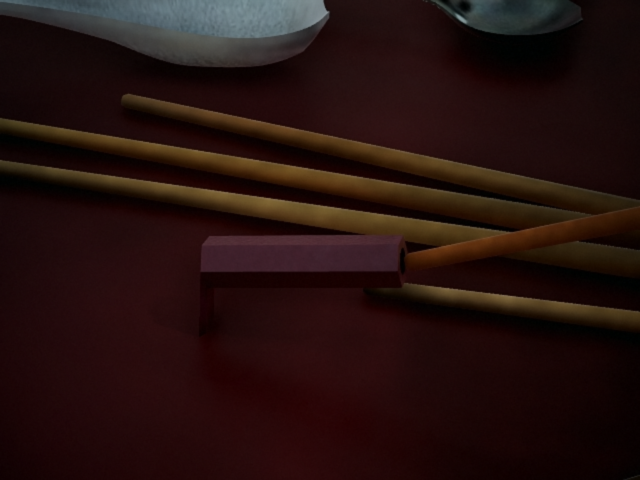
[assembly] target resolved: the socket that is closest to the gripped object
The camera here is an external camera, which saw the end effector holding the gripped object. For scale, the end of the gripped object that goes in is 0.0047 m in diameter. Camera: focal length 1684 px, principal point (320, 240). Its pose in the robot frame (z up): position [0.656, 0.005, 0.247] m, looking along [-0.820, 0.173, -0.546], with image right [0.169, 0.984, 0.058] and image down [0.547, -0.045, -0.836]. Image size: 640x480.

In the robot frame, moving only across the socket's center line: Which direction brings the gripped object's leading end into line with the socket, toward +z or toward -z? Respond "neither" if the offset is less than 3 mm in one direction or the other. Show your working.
Move toward the bottom of the picture ≈ -0.5 mm, along [0.56, -0.04, -0.83]
Move away from the viewer ≈ -0.4 mm, along [-0.75, 0.41, -0.52]
z: -0.5 × -0.83 + -0.4 × -0.52 = 0.6 mm
So: neither

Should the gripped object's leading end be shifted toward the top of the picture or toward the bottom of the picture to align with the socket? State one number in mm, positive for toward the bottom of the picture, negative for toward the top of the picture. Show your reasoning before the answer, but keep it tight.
Leading end at (405, 263), socket at (402, 261)
Gap along the axis ≈ 0.7 mm
Pushed straight in, it lands at (403, 263)
Its miss has a component of 1.9 px toward the bottom of the picture
Scale that way ≈ 4.26 px/mm
Offset = 1.9 / 4.26 = 0.4 mm
So: -0.4

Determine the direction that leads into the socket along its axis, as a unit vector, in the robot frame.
[-0.36, -0.91, -0.20]

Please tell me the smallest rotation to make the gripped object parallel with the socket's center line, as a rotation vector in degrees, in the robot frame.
[-9, 4, -4]

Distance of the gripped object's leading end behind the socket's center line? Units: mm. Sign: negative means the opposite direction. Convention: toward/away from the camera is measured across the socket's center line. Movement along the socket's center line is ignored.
0.4

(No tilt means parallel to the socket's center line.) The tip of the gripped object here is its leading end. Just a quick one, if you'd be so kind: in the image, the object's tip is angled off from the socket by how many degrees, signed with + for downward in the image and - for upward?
+11°

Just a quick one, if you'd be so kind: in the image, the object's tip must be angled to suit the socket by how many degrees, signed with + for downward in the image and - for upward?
-11°

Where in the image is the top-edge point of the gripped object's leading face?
(404, 254)

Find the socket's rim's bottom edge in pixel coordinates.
(402, 275)

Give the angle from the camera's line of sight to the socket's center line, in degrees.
78

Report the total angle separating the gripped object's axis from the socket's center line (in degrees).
11
